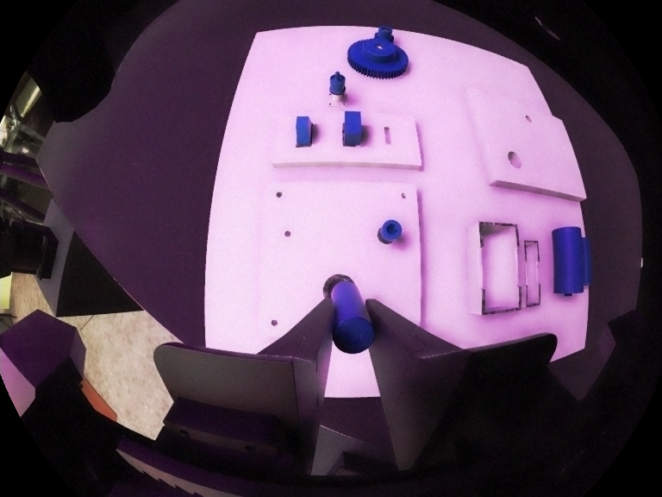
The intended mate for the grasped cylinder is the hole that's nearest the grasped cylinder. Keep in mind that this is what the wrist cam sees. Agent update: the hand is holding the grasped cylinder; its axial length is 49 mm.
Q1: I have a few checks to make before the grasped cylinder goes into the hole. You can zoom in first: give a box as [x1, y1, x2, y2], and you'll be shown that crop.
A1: [290, 230, 400, 340]
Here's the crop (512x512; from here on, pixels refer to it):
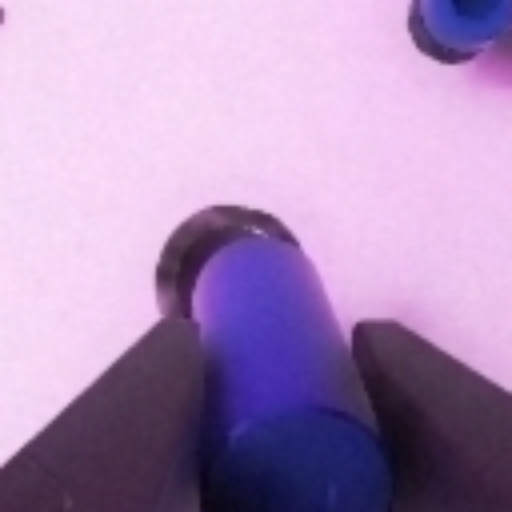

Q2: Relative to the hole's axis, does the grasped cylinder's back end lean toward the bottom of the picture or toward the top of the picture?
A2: Down

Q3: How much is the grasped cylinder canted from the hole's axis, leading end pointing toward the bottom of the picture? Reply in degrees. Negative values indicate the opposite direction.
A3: -16

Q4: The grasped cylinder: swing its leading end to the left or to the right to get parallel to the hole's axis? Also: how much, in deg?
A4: Right, 2 degrees

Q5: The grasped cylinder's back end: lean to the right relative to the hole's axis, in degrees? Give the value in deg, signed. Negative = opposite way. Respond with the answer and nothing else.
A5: 2

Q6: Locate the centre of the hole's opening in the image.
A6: [233, 284]

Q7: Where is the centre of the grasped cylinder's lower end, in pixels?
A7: [258, 299]

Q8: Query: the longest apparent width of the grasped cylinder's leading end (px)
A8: 131 px

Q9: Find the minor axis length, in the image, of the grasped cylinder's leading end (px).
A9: 124 px

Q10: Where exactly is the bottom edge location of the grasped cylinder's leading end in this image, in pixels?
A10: [257, 360]

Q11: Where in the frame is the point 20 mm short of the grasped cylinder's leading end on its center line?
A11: [271, 361]

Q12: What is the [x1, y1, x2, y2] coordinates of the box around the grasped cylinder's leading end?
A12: [193, 235, 324, 360]

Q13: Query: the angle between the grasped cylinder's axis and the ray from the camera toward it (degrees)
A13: 19 degrees

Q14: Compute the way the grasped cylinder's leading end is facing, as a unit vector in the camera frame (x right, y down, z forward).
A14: [-0.01, -0.13, 0.99]

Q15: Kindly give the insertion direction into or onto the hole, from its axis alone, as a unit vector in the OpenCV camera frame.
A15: [0.02, 0.14, 0.99]

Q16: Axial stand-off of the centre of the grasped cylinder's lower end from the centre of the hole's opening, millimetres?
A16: Can't tell exactly from nearly end-on: probably 18 to 35 mm. A look from the side would settle it.

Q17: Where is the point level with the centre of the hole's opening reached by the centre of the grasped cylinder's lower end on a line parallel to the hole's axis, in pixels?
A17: [252, 289]

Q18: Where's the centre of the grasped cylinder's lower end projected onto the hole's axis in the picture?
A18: [236, 292]
